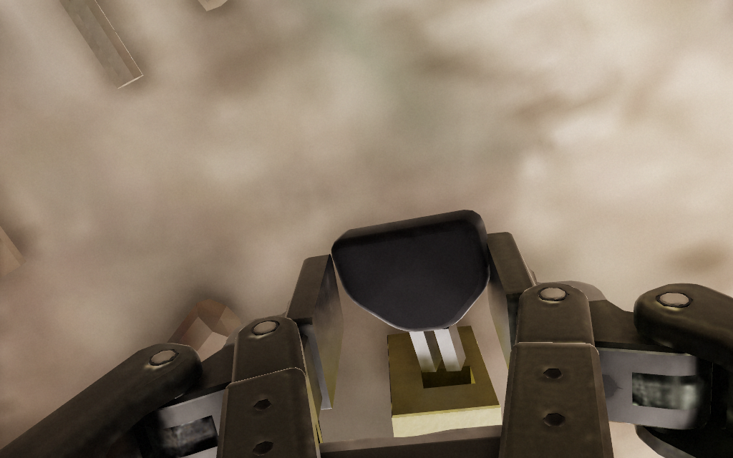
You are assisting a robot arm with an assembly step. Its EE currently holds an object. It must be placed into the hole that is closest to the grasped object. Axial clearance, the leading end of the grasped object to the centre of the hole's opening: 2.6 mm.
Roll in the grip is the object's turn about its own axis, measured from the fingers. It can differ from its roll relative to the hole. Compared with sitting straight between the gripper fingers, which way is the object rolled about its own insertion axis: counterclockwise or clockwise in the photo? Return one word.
clockwise
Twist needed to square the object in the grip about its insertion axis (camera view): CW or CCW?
CCW
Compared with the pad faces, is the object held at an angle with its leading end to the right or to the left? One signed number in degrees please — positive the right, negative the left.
9
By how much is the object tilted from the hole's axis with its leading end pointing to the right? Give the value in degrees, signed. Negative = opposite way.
11
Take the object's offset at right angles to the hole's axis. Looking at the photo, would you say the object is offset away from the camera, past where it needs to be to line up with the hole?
Yes
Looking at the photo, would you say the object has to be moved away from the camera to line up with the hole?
No
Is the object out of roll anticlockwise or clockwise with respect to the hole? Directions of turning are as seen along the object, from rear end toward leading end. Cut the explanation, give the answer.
Clockwise
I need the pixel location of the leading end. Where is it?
(444, 364)
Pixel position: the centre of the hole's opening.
(447, 376)
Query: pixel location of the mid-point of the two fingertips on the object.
(409, 276)
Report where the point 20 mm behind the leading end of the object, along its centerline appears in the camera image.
(424, 300)
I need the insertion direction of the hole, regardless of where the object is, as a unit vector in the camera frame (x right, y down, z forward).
[0.12, 0.95, 0.30]
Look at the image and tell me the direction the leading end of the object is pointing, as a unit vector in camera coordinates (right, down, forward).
[0.30, 0.91, 0.29]
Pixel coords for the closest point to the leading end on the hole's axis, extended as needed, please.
(446, 368)
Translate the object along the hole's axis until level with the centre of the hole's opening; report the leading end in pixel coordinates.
(444, 373)
